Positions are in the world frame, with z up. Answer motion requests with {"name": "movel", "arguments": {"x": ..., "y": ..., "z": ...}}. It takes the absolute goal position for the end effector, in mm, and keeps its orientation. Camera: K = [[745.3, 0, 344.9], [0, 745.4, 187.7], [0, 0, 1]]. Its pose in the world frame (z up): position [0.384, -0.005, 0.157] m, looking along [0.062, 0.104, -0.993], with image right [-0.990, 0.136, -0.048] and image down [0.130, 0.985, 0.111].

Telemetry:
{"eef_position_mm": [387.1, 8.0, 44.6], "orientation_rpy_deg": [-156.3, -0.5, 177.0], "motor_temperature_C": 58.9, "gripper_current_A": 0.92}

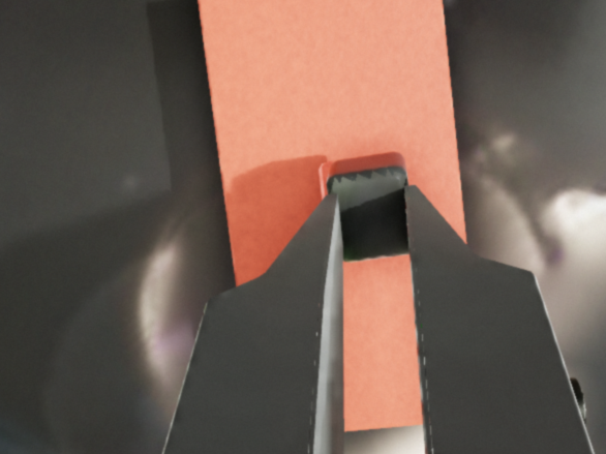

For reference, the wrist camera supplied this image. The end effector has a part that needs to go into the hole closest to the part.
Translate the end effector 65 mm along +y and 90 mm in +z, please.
{"name": "movel", "arguments": {"x": 387.1, "y": 73.0, "z": 134.6}}
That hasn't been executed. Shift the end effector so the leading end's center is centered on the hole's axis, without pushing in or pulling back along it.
{"name": "movel", "arguments": {"x": 389.8, "y": 10.9, "z": 44.6}}
